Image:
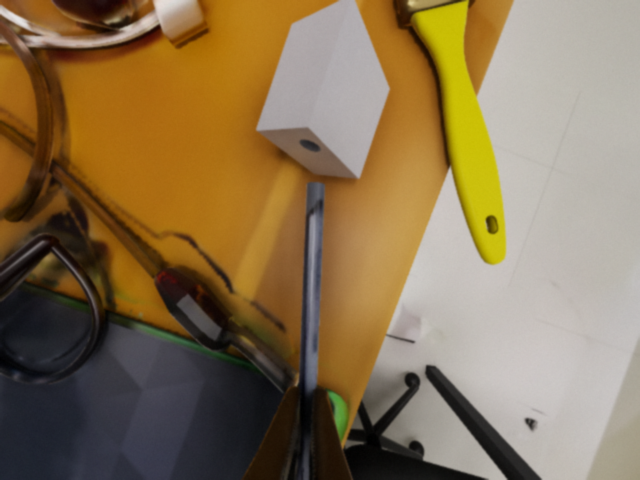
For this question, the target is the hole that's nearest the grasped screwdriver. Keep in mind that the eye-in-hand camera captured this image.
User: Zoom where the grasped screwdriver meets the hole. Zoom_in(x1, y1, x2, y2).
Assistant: zoom_in(250, 130, 390, 270)
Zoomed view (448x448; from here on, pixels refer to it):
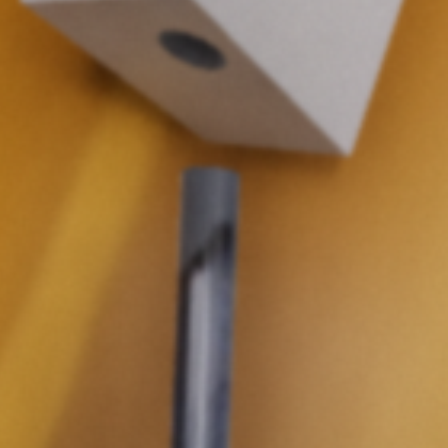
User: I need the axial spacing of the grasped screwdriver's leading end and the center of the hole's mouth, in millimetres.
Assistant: 13.1 mm
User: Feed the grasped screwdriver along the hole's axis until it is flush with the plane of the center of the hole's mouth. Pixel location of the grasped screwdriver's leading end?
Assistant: (245, 69)
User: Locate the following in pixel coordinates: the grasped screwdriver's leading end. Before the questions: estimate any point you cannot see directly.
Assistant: (210, 174)
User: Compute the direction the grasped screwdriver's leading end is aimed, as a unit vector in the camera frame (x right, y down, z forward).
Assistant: [0.04, -1.00, -0.02]
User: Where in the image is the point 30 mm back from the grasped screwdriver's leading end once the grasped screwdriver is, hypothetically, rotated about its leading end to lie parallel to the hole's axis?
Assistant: (129, 413)
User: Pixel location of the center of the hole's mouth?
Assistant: (192, 51)
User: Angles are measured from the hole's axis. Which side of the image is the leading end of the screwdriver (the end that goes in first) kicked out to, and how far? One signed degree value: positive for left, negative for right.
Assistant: 16°
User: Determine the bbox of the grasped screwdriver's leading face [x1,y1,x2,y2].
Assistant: [180, 166, 240, 181]
